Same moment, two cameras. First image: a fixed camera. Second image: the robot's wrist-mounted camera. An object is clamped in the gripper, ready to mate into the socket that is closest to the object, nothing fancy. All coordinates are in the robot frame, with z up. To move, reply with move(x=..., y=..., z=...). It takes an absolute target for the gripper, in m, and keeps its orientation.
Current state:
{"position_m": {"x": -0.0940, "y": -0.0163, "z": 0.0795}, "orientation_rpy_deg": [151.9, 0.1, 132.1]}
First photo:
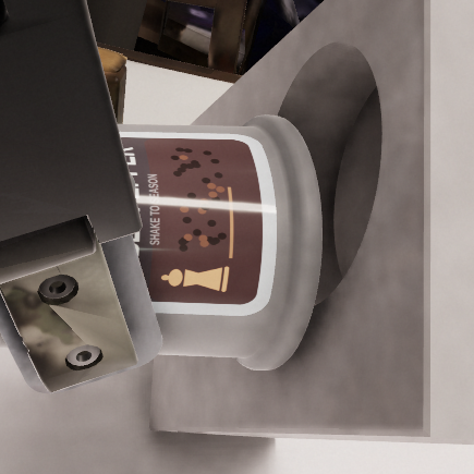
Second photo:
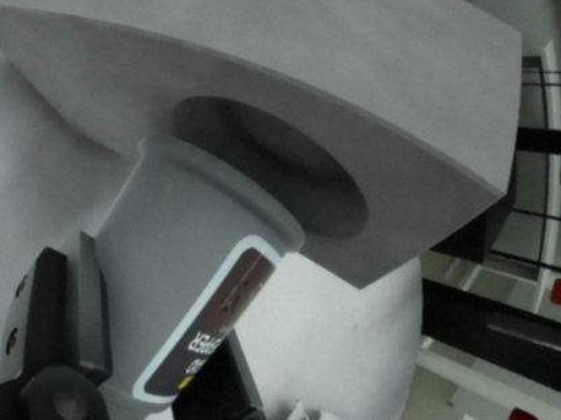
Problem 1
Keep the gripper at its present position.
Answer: move(x=-0.0940, y=-0.0163, z=0.0795)
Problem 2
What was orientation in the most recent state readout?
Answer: [151.9, 0.1, 132.1]
